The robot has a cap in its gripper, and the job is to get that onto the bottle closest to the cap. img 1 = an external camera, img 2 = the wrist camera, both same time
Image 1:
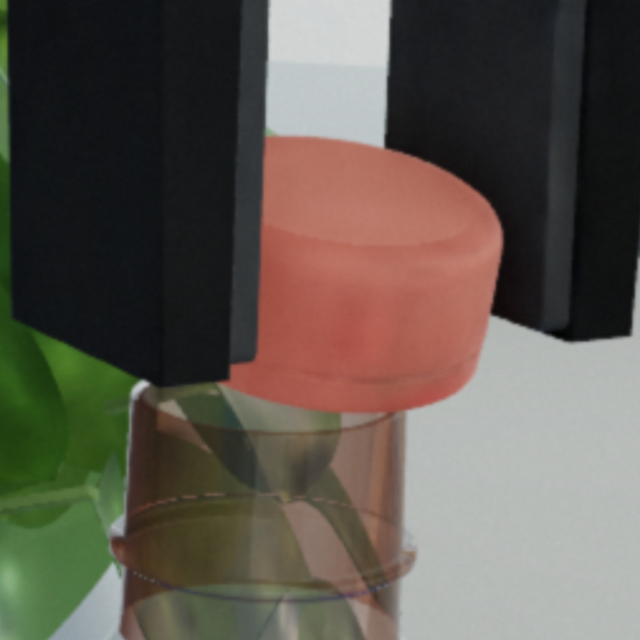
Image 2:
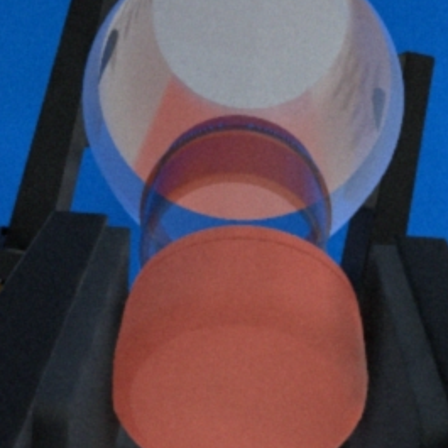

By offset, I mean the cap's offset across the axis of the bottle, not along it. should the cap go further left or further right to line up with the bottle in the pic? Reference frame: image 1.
further left

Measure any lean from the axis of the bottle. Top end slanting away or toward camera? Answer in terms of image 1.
toward

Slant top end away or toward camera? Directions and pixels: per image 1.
away

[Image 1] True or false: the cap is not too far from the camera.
True

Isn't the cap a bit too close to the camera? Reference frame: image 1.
Yes

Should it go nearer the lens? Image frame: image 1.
No

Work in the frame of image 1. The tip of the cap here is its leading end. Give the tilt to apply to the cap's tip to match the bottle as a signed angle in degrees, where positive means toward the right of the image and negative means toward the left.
+6°
